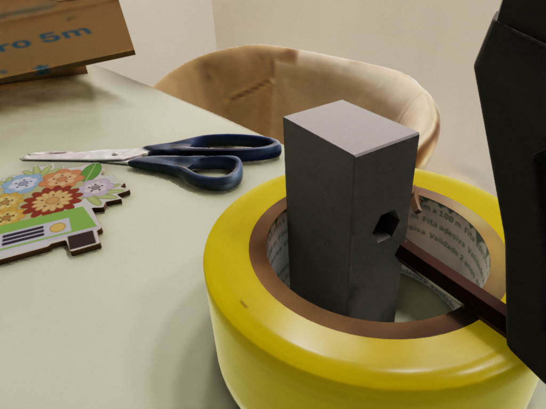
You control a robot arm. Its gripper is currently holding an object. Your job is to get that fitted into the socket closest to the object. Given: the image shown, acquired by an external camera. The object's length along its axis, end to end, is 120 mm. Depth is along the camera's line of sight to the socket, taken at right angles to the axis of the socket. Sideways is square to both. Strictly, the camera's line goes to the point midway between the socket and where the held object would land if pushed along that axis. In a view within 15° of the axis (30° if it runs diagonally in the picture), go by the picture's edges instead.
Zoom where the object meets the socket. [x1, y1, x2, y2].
[340, 160, 510, 330]
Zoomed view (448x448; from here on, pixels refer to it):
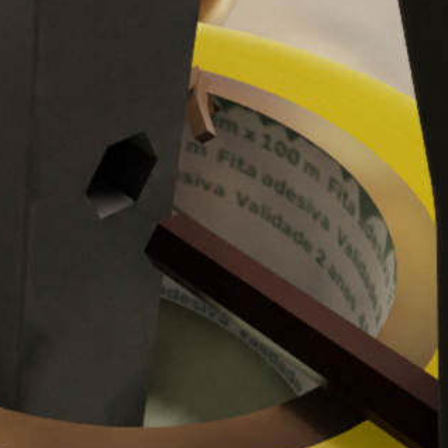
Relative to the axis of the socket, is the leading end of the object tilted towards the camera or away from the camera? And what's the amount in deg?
1.2 degrees away
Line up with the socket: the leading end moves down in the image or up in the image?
up
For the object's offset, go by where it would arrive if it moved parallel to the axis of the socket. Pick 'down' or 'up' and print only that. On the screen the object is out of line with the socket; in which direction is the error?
down
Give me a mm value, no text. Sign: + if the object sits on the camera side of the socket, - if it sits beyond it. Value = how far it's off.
-3.6
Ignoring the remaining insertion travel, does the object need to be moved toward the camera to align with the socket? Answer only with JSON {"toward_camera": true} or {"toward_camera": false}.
{"toward_camera": true}
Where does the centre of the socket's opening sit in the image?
[122, 175]
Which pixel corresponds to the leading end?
[166, 238]
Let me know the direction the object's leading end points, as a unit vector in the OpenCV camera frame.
[-0.52, -0.43, 0.74]
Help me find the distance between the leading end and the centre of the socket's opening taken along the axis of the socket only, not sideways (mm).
7.9
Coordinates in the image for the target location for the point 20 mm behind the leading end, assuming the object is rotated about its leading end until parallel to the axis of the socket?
[302, 332]
